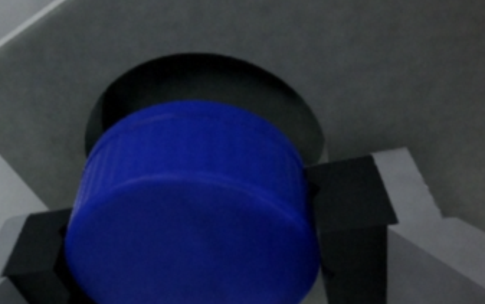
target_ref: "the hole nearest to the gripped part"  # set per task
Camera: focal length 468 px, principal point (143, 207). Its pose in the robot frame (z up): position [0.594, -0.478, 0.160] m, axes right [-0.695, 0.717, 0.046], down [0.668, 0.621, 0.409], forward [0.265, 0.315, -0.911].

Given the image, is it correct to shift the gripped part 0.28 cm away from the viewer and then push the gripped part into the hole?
Not yet. That move goes the wrong way. Swing the gripped part's back end 7° to the left, pivoting on its leading end. Shift the gripped part 0.28 cm toward the viewer. Then push it straight in.
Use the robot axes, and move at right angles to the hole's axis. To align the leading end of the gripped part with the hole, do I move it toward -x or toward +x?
-x
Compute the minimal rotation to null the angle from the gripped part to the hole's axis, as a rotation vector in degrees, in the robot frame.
[6, 3, -3]
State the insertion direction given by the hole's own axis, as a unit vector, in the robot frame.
[-0.41, 0.00, -0.91]
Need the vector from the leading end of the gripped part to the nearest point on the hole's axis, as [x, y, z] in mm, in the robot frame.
[-2.0, -1.7, 0.9]
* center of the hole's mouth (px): (198, 168)
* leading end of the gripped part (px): (192, 195)
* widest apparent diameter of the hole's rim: 245 px
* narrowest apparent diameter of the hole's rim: 196 px
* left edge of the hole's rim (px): (84, 139)
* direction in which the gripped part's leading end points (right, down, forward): [0.13, -0.69, 0.72]
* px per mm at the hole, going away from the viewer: 4.3
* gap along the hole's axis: 0.48 cm
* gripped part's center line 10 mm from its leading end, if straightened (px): (182, 233)
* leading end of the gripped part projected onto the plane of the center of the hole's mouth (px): (196, 180)
